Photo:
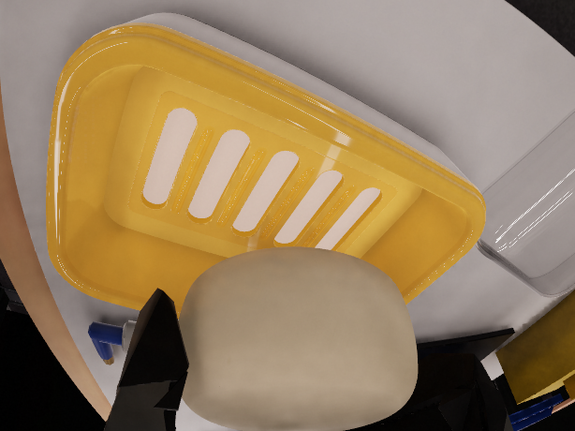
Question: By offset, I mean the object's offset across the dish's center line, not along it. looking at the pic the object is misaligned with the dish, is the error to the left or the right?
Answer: to the right
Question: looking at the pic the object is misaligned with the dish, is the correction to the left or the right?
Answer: to the left
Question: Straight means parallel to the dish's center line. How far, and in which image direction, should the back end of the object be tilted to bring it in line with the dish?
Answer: 6° to the right
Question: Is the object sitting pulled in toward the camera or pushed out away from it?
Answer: Pushed out away from the camera, 16.0 mm.
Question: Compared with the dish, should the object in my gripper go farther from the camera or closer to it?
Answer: It should go closer to the camera.
